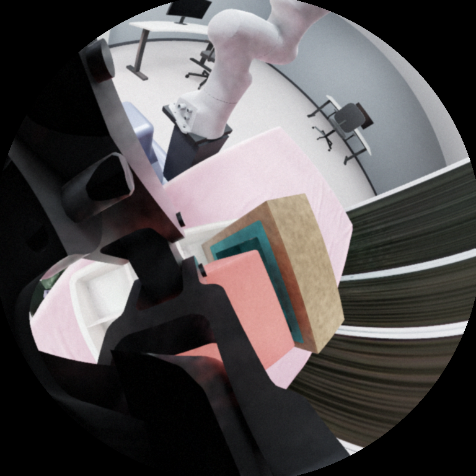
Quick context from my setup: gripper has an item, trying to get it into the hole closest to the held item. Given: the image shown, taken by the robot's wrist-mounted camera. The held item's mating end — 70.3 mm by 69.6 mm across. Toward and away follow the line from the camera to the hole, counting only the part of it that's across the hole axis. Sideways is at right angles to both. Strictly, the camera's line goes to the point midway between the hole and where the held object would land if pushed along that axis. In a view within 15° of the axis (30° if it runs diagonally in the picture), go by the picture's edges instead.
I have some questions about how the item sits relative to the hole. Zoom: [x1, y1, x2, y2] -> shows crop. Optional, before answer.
[160, 180, 380, 400]
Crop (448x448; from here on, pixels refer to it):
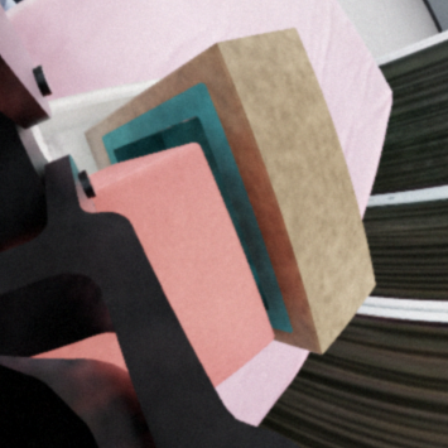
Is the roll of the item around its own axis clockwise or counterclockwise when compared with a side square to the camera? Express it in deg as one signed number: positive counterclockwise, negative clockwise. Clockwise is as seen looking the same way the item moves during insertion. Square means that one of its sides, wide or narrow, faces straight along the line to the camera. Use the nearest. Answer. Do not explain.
-20.3
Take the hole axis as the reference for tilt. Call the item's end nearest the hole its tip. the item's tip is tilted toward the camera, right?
yes
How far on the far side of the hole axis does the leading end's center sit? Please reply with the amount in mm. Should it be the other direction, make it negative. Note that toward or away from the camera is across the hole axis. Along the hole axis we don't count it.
-8
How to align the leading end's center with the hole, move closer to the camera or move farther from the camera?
farther
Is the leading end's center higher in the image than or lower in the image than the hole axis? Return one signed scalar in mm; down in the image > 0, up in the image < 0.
+8
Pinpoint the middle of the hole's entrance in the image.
(178, 220)
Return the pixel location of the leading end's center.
(185, 239)
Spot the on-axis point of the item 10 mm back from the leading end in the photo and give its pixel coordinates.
(163, 252)
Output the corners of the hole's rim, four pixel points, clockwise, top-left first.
(112, 149), (198, 114), (270, 311), (165, 279)
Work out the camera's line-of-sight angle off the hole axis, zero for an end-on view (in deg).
62.6°
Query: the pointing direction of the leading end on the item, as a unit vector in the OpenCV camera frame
[0.82, -0.33, 0.47]
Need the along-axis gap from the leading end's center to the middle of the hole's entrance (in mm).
6 mm
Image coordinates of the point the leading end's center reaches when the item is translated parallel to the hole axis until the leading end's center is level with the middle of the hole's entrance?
(196, 232)
